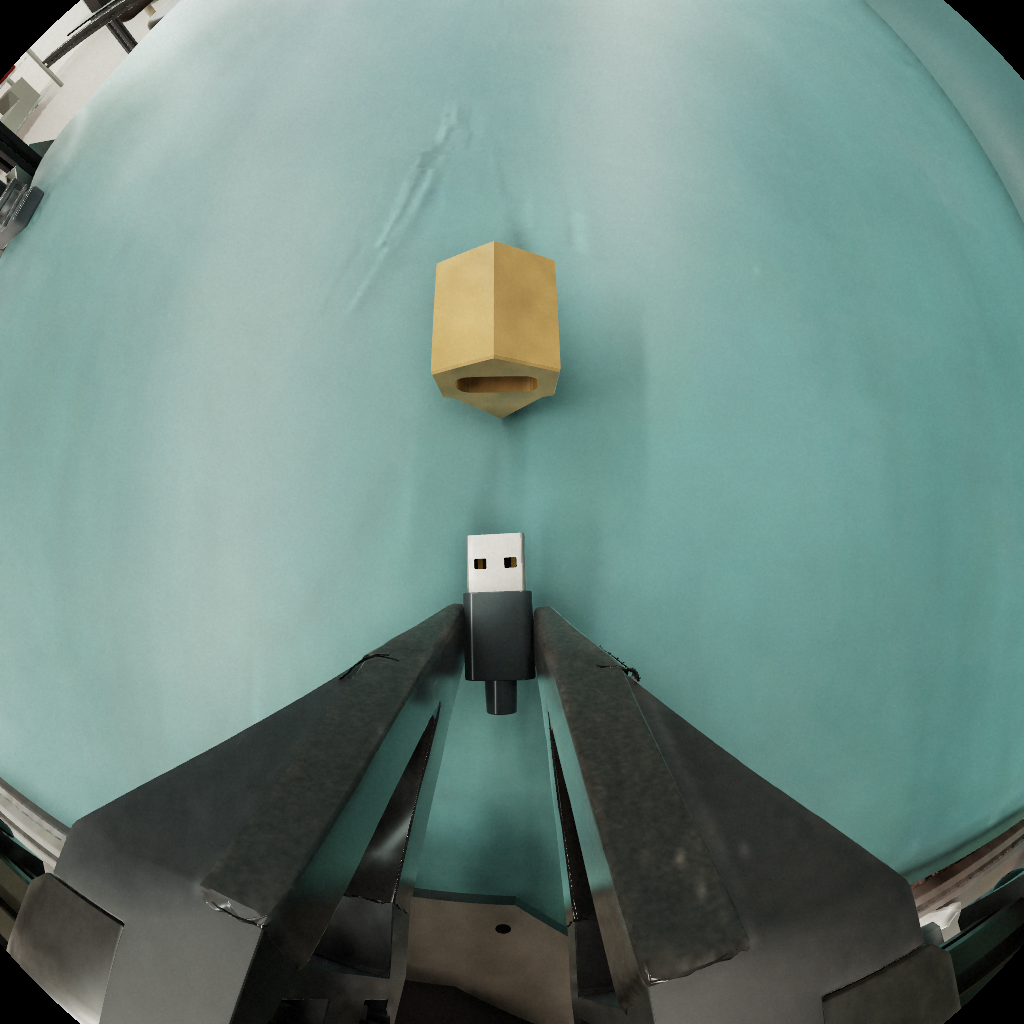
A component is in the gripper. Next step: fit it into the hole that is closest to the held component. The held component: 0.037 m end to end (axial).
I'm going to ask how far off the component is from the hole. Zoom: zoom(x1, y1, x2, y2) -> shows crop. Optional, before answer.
zoom(170, 230, 730, 790)
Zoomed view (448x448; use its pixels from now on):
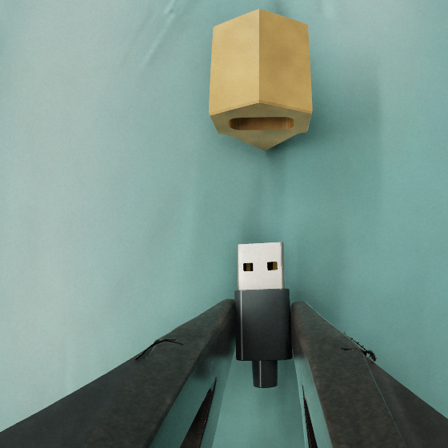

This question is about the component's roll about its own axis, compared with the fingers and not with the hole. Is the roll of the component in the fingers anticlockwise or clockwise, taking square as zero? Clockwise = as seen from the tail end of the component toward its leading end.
Anticlockwise

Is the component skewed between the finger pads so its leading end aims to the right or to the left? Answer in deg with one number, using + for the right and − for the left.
-3

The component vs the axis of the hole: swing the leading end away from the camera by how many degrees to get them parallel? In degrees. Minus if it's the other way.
-10

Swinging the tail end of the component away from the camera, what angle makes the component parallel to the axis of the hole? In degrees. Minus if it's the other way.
10

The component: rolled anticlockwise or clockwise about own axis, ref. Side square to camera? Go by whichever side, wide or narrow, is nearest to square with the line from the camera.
Anticlockwise

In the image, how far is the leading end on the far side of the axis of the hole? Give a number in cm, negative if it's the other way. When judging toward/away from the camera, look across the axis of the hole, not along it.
0.6

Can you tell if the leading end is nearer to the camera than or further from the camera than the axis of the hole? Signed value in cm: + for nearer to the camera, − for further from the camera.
-0.6
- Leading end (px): (260, 244)
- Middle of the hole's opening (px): (261, 123)
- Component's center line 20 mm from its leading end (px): (263, 321)
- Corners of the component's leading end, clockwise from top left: (236, 244), (282, 242), (284, 245), (240, 247)
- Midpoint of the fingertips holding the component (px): (263, 317)
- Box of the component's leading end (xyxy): [236, 242, 284, 247]
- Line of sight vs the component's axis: 79°
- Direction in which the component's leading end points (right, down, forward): [-0.04, -0.97, 0.24]
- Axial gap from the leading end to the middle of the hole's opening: 3.1 cm
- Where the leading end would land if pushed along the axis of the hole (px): (260, 130)
